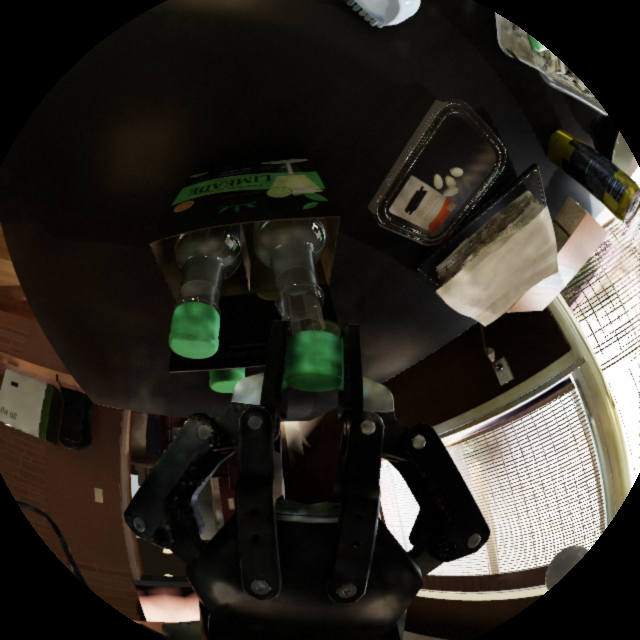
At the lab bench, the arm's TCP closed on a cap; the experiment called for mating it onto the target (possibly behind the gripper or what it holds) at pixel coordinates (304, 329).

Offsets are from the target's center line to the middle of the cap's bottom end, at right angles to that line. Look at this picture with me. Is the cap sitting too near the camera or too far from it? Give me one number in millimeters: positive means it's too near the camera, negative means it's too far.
+1.3 mm
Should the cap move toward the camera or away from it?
away
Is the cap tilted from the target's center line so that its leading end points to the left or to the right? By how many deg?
12 deg right
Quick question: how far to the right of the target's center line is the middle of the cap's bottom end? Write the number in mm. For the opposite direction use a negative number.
+3.5
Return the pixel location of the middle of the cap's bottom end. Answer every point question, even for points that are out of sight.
(315, 344)
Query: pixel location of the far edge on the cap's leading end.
(316, 356)
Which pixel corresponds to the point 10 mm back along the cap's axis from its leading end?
(314, 365)
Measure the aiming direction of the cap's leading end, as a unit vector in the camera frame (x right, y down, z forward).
[0.02, -0.83, 0.56]
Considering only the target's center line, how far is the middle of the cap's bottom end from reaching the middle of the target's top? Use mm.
9.8 mm
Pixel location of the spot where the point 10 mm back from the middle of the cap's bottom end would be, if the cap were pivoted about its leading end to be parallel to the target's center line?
(319, 364)
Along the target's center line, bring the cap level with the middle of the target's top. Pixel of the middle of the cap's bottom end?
(311, 326)
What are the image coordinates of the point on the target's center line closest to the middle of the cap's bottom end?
(307, 347)
